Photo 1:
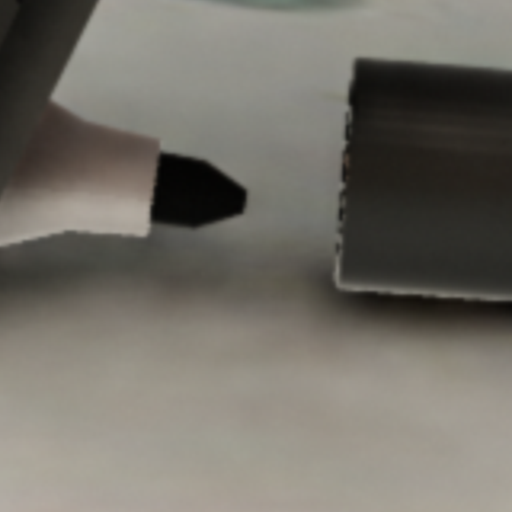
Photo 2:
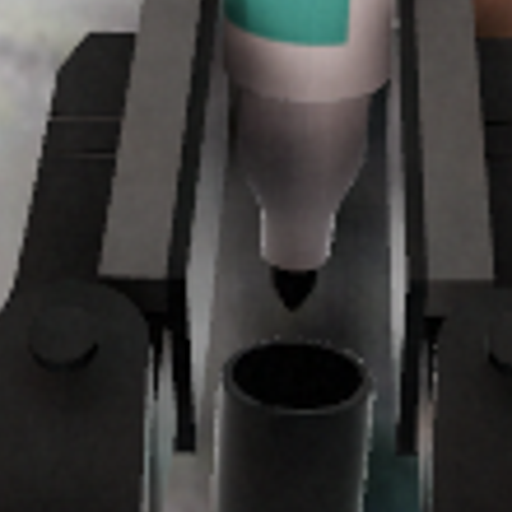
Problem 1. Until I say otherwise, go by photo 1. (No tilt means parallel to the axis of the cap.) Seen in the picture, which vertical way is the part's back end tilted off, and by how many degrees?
Up, 4.7°
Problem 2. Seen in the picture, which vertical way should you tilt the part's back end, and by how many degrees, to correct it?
Down, 4.7°
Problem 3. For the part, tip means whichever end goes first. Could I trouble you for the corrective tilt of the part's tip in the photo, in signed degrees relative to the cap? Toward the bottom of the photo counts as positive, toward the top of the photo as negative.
-4.7°
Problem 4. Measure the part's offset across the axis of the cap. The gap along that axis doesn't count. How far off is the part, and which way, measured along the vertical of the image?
2.4 mm toward the bottom
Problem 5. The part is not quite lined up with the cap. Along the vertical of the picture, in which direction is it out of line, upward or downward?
Downward
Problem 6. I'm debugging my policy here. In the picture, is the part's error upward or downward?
Downward
